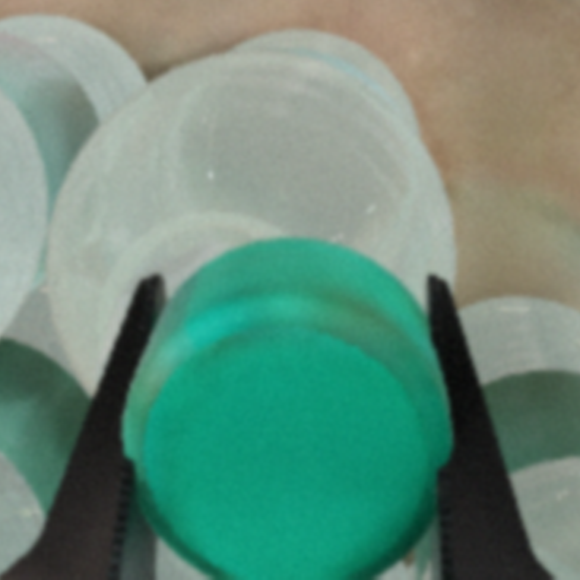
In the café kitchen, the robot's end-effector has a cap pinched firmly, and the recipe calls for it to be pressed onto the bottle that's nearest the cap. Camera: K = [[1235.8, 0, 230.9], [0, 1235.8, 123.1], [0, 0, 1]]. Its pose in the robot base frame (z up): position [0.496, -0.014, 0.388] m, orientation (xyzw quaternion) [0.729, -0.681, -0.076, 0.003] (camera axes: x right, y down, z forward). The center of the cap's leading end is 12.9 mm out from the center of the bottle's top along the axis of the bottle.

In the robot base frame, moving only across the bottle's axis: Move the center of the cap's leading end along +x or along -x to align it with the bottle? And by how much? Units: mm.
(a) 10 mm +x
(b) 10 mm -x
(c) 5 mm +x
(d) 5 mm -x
d
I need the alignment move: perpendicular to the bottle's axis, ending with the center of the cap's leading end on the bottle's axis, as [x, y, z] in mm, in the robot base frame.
[-4.7, 11.3, 0.0]
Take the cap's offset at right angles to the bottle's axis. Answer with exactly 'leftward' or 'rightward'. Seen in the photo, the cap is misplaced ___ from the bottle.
rightward
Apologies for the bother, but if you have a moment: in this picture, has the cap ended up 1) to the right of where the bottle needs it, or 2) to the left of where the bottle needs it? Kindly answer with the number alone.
1
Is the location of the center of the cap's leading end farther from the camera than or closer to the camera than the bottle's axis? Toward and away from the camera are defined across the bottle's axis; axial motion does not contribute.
closer
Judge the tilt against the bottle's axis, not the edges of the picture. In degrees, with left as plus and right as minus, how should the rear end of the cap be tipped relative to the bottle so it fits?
+2.2°
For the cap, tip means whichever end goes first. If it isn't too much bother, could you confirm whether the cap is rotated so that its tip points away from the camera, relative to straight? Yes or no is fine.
No
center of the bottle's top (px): (200, 372)
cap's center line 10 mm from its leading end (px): (288, 420)
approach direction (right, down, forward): [0.11, -0.11, 0.99]
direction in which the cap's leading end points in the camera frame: [0.10, -0.23, 0.97]
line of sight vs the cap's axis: 24.8°
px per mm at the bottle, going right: 8.6
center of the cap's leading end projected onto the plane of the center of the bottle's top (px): (300, 341)
